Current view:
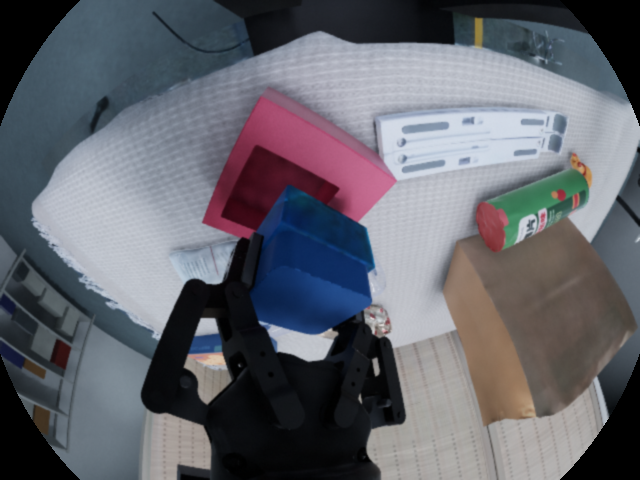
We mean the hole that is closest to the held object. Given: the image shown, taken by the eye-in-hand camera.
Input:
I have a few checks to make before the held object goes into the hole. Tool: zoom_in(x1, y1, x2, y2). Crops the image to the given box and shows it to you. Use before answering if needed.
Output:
zoom_in(170, 90, 440, 360)
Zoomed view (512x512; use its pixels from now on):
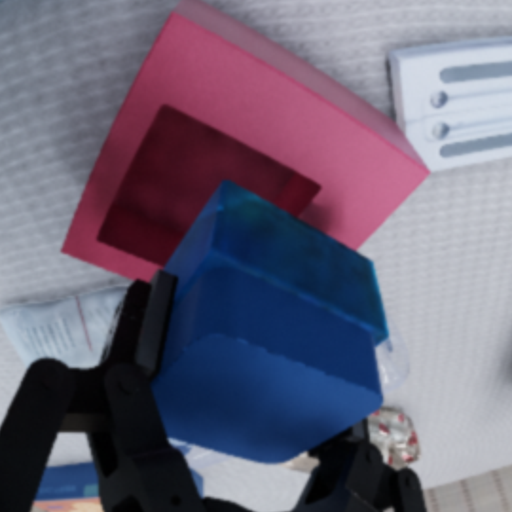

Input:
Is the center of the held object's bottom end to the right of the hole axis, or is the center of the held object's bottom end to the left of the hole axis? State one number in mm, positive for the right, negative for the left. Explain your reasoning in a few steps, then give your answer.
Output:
Leading end at (255, 278), hole at (202, 212)
Gap along the axis ≈ 21.2 mm
Pushed straight in, it lands at (252, 243)
Its miss has a component of 49.8 px to the right
Scale that way ≈ 2.47 px/mm
Offset = 49.8 / 2.47 = 20.2 mm
So: 20.2

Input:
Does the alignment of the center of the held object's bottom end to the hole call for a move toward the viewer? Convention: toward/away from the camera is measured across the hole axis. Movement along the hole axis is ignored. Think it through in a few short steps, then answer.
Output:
Leading end at (255, 278), hole at (202, 212)
Gap along the axis ≈ 21.2 mm
Pushed straight in, it lands at (252, 243)
Its miss has a component of 31.3 px away from the viewer
Scale that way ≈ 1.96 px/mm
Offset = 31.3 / 1.96 = 16.0 mm
So: Yes

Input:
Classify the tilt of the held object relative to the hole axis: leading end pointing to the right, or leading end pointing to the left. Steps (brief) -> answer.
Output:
Leading end at (255, 278)
50 mm back along its center line: (251, 392)
If it were straight, that would be at (265, 391)
The difference has a component of 14.3 px to the left
At about 3.24 px/mm, that's 14.3 / 3.24 = 4.4 mm
Its back end leans asin(4.4 / 50) = 5° that way, so its leading end points to the right
So: Right
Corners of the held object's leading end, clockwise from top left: (224, 177), (375, 262), (277, 349), (146, 294)
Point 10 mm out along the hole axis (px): (201, 228)
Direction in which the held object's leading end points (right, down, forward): [-0.01, -0.71, 0.71]
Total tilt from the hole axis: 5°
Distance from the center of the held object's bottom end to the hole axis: 25.7 mm
